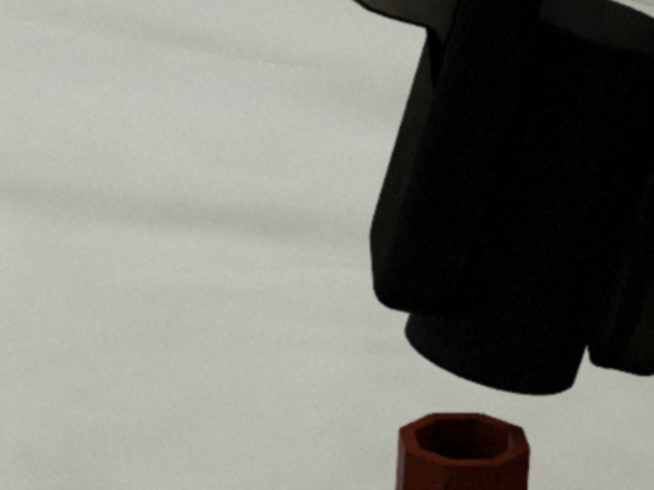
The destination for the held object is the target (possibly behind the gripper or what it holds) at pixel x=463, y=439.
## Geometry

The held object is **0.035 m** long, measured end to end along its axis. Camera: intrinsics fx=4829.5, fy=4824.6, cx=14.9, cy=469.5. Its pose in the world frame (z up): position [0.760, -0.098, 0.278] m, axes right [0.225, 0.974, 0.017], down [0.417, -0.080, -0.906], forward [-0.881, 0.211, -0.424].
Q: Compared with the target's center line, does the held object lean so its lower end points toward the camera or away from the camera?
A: Toward
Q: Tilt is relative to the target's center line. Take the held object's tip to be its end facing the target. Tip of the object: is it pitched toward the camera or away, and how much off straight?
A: Toward, 4°
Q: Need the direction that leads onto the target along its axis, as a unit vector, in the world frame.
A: [0.00, 0.00, -1.00]
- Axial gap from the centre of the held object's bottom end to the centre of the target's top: 7 mm
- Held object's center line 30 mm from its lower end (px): [584, 67]
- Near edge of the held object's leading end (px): [488, 388]
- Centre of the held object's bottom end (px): [488, 357]
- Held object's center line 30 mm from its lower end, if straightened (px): [507, 61]
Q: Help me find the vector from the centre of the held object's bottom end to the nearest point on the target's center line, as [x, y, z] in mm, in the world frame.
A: [3.6, -3.2, 0.0]
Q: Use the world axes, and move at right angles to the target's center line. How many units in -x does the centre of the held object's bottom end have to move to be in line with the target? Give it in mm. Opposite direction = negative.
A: -4
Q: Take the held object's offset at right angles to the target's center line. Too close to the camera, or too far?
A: Too far.
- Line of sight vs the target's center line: 65 degrees
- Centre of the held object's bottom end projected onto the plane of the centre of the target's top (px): [484, 420]
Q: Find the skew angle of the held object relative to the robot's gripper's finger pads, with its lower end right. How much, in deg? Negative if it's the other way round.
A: -1
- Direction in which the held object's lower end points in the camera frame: [-0.26, 0.89, 0.38]
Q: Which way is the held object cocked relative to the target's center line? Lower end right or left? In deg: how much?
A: Left, 14 degrees
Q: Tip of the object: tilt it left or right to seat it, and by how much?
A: Right by 14°
